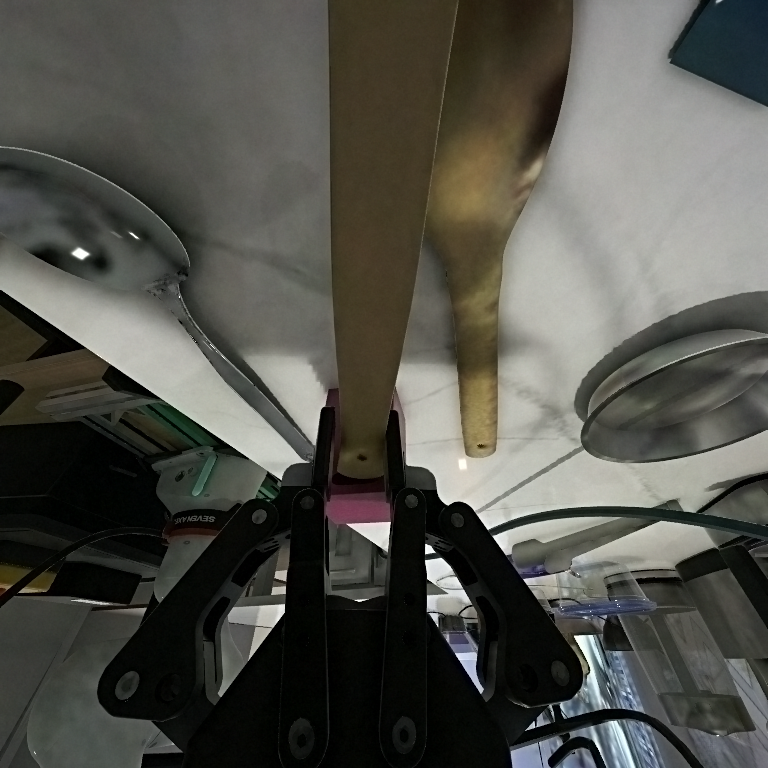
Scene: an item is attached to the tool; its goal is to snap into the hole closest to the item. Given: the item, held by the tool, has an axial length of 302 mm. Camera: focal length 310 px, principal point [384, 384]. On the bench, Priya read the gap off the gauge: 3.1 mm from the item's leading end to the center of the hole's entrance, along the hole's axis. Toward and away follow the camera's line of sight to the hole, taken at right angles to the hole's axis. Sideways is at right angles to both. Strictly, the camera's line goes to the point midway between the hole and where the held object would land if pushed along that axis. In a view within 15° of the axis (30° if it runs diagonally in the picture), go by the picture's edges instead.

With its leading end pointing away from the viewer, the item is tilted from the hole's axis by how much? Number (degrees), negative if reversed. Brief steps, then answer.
Leading end at [360, 473]
50 mm back along its center line: [364, 423]
If it were straight, that would be at [329, 423]
The difference has a component of 15.7 px toward the viewer
At about 1.78 px/mm, that's 15.7 / 1.78 = 8.8 mm
Its rear end leans asin(8.8 / 50) = 10° that way, so its leading end points away from the viewer
=> +10

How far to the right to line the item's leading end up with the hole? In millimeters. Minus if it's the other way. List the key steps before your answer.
Leading end at [360, 473], hole at [355, 476]
Gap along the axis ≈ 3.1 mm
Pushed straight in, it lands at [362, 476]
Its miss has a component of 6.1 px to the right
Scale that way ≈ 1.83 px/mm
Offset = 6.1 / 1.83 = 3.3 mm
=> -3.3

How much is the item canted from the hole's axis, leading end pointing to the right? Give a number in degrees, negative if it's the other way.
-14
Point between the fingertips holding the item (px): [364, 420]
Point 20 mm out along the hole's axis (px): [344, 460]
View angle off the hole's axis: 31°
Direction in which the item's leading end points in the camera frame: [-0.09, 0.65, 0.75]
